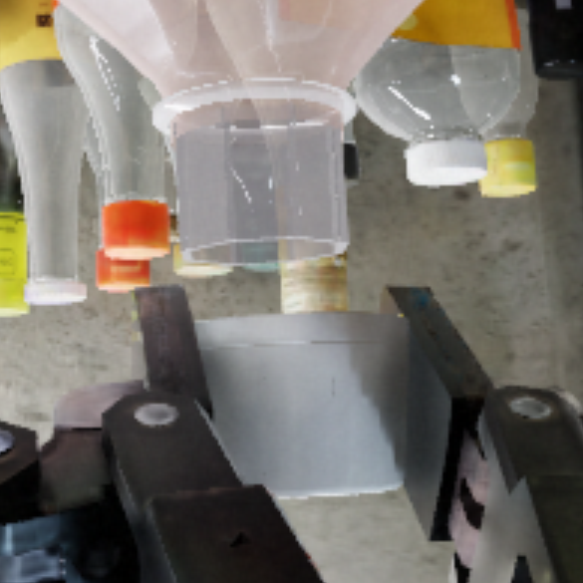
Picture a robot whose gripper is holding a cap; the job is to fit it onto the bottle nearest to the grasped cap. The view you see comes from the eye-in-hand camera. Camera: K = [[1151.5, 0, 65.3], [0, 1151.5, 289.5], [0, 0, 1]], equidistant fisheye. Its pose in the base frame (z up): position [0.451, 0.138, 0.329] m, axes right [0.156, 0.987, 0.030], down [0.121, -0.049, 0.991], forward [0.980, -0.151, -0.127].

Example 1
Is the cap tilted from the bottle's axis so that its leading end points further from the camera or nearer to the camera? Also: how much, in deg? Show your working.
If it were straight, the cap would be seen about 85° from end-on
It's seen about 84° from end-on
Its back end leans 85 - 84 = 1° nearer to the camera, so its leading end points further from the camera
Final answer: 1 degree further

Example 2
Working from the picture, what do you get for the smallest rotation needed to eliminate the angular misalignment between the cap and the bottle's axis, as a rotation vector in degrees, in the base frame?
[-1, 0, 0]

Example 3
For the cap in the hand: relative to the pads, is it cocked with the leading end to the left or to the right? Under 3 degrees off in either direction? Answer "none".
none

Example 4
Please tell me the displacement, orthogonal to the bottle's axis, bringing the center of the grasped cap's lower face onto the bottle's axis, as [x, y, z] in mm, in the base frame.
[13.3, -3.4, 0.0]

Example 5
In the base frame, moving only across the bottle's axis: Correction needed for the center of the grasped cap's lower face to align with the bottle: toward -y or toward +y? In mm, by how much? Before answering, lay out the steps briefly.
Move to the right ≈ -3.8 mm, along [-0.03, 1.00, 0.00]
Move further from the camera ≈ 13.2 mm, along [1.00, 0.03, 0.00]
y: -3.8 × 1.0 + 13.2 × 0.03 = -3.4 mm
Final answer: 3.4 mm -y

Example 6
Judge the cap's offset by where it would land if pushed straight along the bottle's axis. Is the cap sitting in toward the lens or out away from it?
in

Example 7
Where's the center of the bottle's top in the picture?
(263, 252)

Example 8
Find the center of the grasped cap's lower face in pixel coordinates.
(293, 324)

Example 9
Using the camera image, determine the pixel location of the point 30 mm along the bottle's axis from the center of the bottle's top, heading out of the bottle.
(272, 449)

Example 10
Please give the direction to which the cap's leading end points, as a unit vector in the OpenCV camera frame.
[-0.02, -0.99, 0.13]

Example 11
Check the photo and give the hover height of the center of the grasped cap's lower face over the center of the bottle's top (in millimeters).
12.5

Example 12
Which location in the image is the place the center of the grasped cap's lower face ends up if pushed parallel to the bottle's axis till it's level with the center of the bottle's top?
(288, 236)
